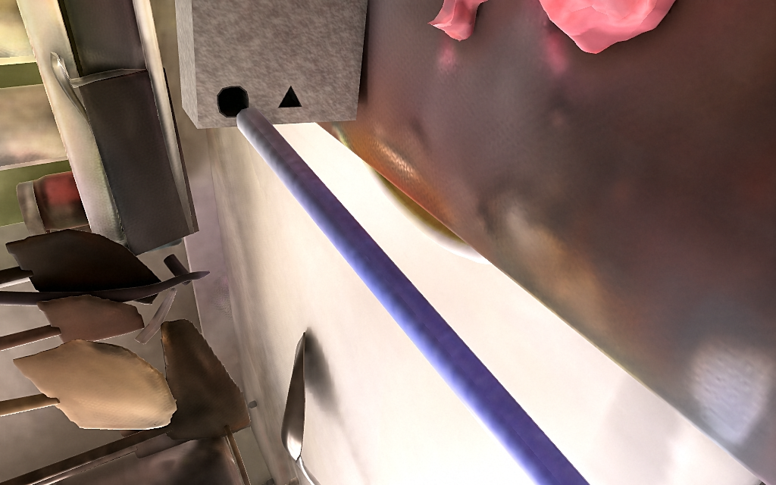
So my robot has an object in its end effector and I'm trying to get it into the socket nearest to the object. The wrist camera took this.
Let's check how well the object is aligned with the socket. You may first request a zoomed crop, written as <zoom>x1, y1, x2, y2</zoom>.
<zoom>200, 50, 320, 170</zoom>
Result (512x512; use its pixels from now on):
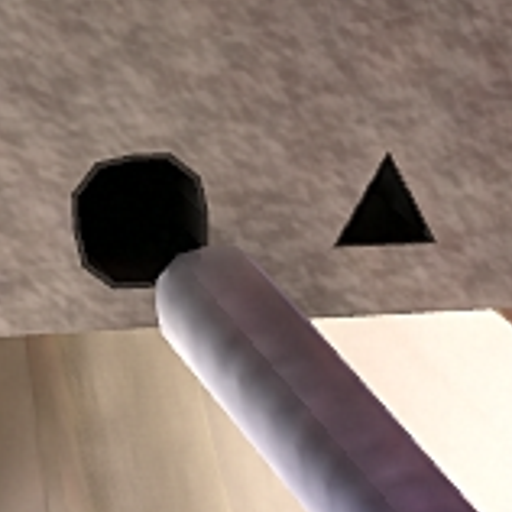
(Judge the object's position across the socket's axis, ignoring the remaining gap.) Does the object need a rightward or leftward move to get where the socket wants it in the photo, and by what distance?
Leftward, 0.8 mm
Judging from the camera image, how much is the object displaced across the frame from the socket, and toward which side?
0.8 mm toward the right
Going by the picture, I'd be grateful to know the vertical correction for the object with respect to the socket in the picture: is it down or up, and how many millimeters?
Up, 1.4 mm
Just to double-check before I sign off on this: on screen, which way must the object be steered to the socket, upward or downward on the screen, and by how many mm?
Upward, 1.4 mm
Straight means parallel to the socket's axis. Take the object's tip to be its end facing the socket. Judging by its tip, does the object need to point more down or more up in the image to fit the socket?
down
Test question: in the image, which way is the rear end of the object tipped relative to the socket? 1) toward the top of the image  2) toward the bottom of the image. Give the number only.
2
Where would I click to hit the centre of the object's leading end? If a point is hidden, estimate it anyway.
[200, 287]
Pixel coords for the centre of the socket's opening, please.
[141, 222]
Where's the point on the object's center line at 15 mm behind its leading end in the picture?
[298, 401]
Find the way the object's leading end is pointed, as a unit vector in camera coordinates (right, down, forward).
[-0.55, -0.60, 0.59]
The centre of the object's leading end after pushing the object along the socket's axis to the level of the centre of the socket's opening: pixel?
[157, 240]
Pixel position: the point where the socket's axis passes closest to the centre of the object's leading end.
[185, 267]
